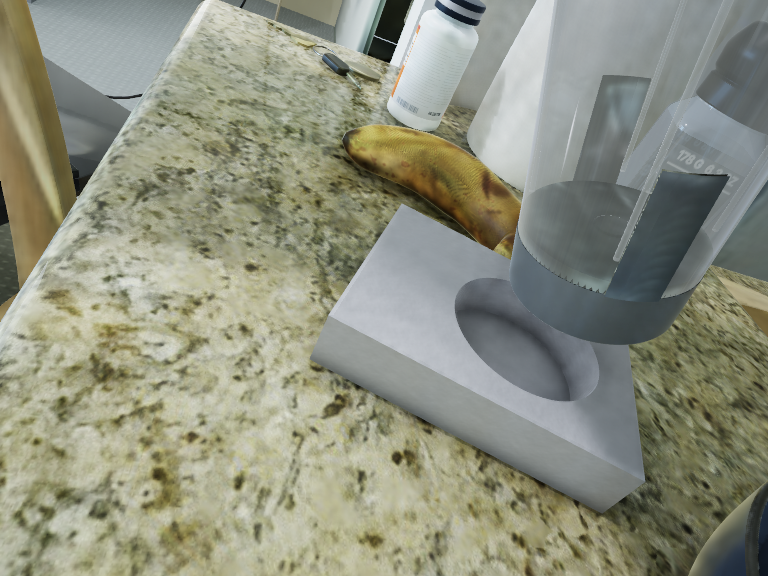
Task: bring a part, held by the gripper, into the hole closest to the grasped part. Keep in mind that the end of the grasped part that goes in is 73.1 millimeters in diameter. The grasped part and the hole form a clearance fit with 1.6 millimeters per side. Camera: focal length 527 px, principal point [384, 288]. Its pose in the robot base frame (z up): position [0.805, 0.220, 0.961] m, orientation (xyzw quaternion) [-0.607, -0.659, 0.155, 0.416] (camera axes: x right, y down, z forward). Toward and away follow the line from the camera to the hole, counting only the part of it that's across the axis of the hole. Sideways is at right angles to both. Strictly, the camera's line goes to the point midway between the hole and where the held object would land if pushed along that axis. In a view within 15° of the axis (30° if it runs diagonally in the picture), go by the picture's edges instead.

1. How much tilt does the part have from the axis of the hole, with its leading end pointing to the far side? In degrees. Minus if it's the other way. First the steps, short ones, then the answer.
If it were straight, the part would be seen about 64° from end-on
It's seen about 53° from end-on
Its back end leans 64 - 53 = 11° to the near side, so its leading end points to the far side
Final answer: 11
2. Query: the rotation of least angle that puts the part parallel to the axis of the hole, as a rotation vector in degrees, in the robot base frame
[-19, 1, 0]
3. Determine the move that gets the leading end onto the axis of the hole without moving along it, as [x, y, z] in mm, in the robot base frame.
[-1.0, -10.1, 0.0]
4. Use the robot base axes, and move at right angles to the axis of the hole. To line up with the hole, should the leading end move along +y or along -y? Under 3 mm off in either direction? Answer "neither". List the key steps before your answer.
Move right ≈ -8.2 mm, along [0.67, 0.74, 0.00]
Move to the far side ≈ -6.0 mm, along [-0.74, 0.67, 0.00]
y: -8.2 × 0.74 + -6.0 × 0.67 = -10.1 mm
Final answer: -y
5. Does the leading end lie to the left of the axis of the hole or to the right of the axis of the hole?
Right
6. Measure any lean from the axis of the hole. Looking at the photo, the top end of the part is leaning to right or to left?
left
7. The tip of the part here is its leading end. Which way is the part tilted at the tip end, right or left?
Right
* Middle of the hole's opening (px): [527, 333]
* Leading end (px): [589, 287]
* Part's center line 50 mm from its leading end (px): [628, 187]
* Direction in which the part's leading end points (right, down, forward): [-0.04, 0.75, 0.66]
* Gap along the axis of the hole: 35.0 mm
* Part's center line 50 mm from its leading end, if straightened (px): [667, 194]
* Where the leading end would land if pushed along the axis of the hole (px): [546, 339]
